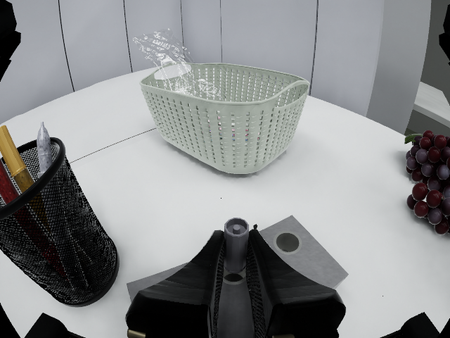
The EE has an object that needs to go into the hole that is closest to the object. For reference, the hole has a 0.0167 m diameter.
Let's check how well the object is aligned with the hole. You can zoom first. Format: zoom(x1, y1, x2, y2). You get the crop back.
zoom(190, 210, 290, 310)
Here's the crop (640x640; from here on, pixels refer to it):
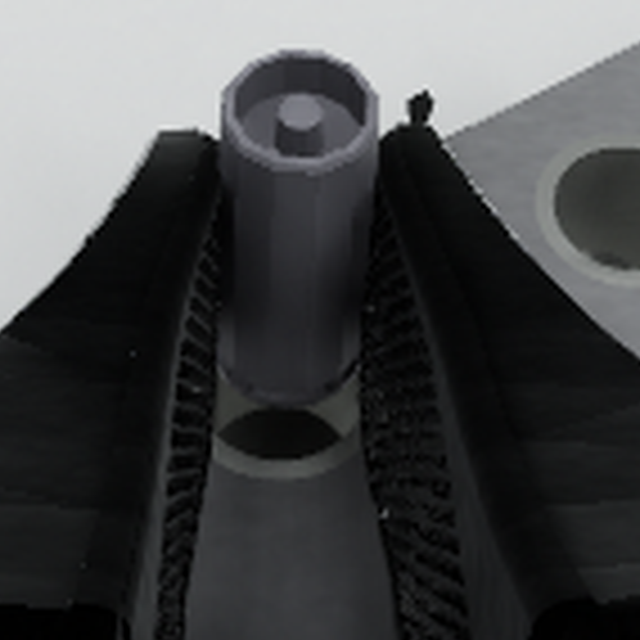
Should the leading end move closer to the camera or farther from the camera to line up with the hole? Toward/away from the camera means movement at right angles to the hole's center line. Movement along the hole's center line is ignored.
Closer
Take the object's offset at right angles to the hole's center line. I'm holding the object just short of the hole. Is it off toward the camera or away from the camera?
It's off away from the camera.
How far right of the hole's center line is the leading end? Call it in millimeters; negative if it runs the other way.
0.5
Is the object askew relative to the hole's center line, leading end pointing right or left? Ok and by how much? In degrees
Left, 1°
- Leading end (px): [287, 342]
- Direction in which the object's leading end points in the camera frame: [0.01, 0.82, 0.57]
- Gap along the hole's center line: 5.0 mm
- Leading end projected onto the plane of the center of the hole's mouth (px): [286, 365]
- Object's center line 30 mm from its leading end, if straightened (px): [292, 164]
